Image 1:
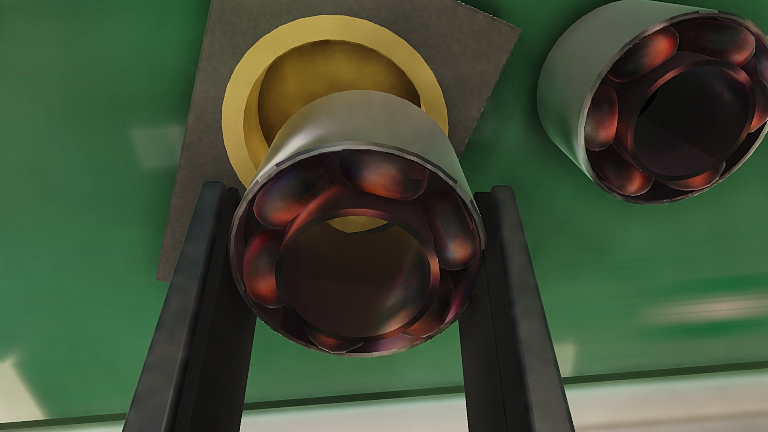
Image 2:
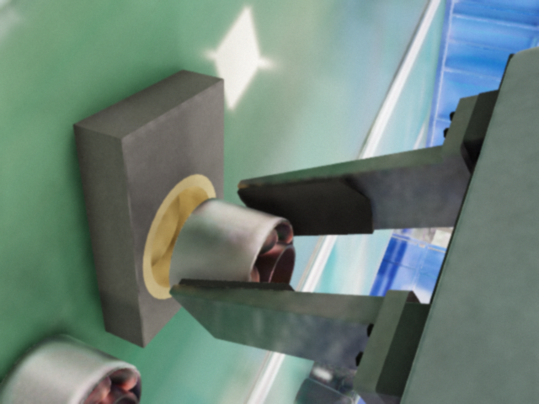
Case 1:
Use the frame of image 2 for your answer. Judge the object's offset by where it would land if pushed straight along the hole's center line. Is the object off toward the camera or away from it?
toward

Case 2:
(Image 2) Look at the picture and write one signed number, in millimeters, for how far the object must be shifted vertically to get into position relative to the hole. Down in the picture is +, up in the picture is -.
-2.8 mm
